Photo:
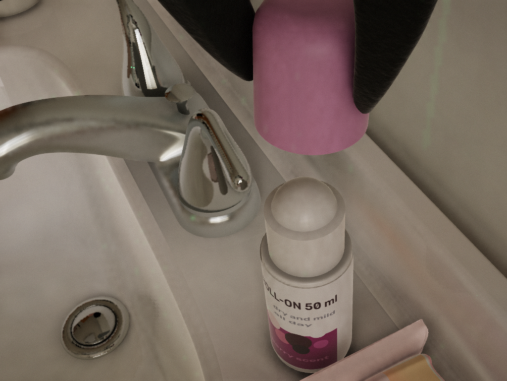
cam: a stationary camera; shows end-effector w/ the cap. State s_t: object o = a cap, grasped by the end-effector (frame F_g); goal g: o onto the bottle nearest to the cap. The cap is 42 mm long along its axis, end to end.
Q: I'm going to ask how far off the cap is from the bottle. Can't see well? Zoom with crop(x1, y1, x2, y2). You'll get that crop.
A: crop(220, 10, 500, 290)
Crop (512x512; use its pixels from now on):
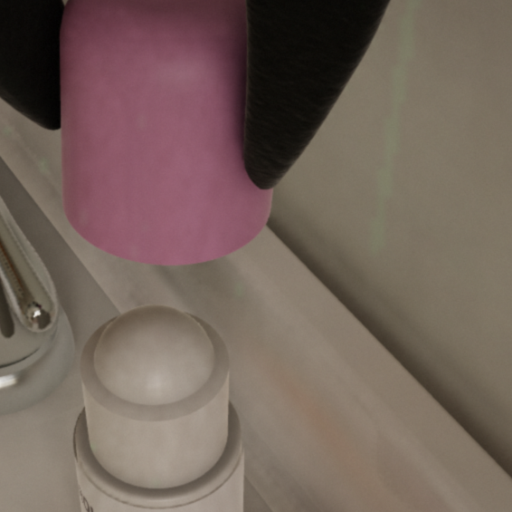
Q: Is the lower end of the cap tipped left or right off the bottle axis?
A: left
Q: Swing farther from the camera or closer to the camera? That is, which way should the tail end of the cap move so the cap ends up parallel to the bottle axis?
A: closer
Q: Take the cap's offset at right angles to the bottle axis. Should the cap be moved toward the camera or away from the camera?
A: toward the camera
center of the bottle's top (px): (152,324)
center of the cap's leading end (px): (165,199)
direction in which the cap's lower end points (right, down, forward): [0.02, 0.73, 0.68]
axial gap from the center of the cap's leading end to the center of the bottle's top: 31 mm
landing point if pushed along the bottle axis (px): (170,319)
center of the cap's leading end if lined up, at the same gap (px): (145,204)
